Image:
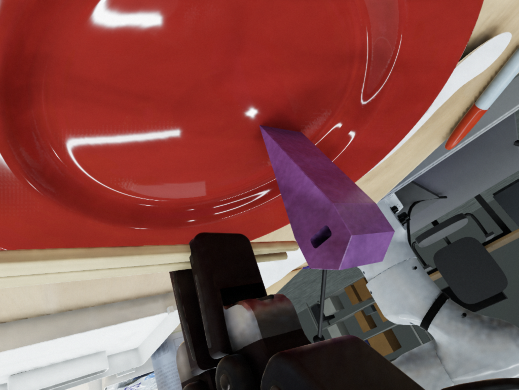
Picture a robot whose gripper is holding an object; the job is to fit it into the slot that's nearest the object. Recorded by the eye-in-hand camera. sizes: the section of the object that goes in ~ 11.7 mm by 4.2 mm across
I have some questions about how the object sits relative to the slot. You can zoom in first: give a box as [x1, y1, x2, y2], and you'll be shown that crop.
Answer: [220, 190, 350, 320]
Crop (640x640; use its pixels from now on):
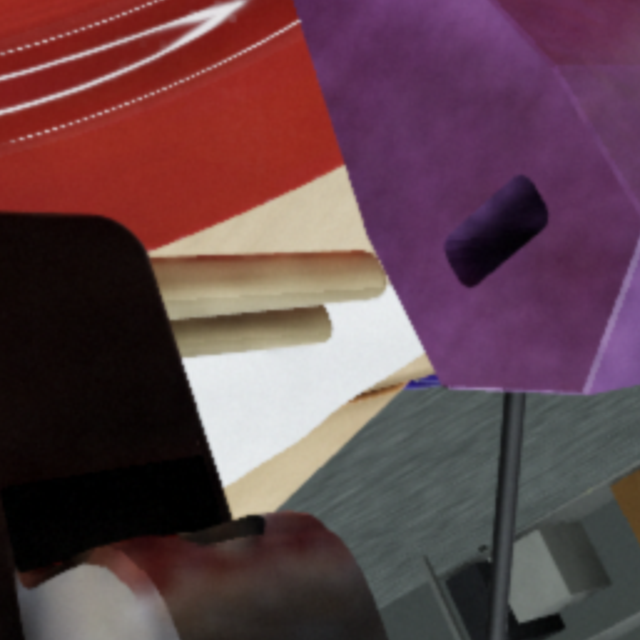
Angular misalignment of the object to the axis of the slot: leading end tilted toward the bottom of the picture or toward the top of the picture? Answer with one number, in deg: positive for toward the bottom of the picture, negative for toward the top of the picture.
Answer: 2
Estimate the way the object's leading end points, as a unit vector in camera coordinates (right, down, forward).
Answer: [0.75, 0.06, 0.65]
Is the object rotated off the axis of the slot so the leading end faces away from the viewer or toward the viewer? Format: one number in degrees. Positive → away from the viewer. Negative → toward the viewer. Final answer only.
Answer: 2
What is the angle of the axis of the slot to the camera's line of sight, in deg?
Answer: 40°
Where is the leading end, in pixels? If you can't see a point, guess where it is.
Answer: (344, 297)
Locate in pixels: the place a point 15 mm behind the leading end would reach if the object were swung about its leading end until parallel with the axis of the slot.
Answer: (215, 313)
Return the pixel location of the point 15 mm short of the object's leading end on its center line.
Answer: (218, 306)
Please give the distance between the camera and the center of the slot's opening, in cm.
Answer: 15.9 cm
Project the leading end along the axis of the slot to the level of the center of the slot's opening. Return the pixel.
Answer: (482, 280)
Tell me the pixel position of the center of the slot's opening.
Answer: (494, 232)
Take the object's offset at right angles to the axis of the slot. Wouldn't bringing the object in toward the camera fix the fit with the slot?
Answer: Yes
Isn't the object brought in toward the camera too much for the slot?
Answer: No
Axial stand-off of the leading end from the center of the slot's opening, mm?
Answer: 18.7 mm
